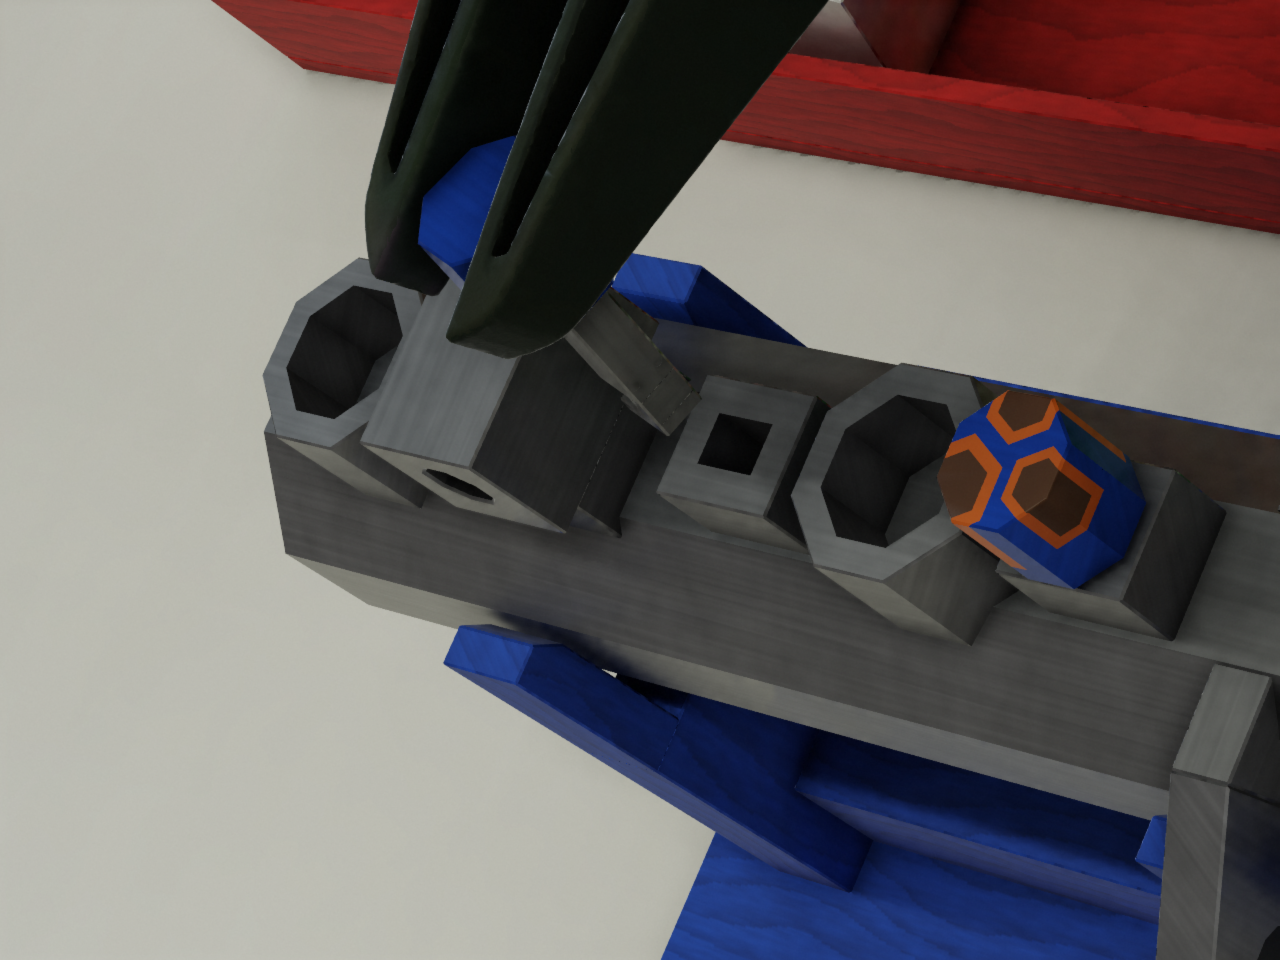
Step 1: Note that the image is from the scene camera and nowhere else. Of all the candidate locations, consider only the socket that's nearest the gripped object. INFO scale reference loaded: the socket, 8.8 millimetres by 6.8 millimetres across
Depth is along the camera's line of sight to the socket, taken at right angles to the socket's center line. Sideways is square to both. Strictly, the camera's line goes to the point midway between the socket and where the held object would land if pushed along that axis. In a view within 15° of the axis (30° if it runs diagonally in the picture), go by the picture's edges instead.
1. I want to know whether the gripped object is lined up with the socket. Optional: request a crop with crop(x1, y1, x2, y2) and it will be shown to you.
crop(480, 220, 840, 580)
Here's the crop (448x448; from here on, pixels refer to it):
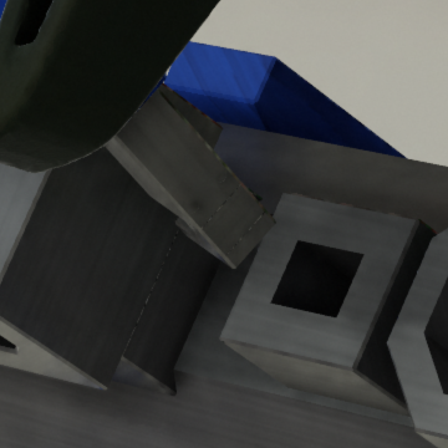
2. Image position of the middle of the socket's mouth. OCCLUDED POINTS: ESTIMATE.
(317,278)
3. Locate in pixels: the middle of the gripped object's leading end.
(232,229)
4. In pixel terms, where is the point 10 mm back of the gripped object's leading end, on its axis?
(180,171)
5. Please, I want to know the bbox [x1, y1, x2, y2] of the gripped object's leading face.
[185, 187, 278, 271]
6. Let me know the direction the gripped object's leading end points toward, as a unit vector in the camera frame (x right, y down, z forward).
[0.48, 0.52, 0.71]
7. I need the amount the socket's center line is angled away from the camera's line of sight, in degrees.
45
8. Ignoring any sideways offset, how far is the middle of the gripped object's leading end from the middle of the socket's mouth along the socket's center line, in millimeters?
15.4 mm
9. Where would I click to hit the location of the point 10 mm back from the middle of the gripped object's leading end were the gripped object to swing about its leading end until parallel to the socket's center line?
(168,183)
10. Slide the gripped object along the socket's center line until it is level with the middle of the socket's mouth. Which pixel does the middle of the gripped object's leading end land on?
(327,298)
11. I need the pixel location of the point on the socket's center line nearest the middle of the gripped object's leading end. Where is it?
(222,209)
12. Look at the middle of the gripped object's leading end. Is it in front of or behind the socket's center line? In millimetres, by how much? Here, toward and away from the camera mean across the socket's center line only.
2.6 mm in front
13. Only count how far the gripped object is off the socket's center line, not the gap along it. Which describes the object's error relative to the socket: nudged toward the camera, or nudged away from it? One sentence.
It's nudged toward the camera.
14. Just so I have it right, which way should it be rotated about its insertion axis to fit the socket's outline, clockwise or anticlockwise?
Anticlockwise
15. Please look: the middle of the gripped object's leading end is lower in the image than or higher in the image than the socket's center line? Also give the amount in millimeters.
1.0 mm lower
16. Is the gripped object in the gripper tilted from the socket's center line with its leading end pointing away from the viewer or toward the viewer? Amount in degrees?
1° away
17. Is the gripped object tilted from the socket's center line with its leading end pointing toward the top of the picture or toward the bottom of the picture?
Down
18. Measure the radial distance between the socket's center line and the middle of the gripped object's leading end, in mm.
2.8
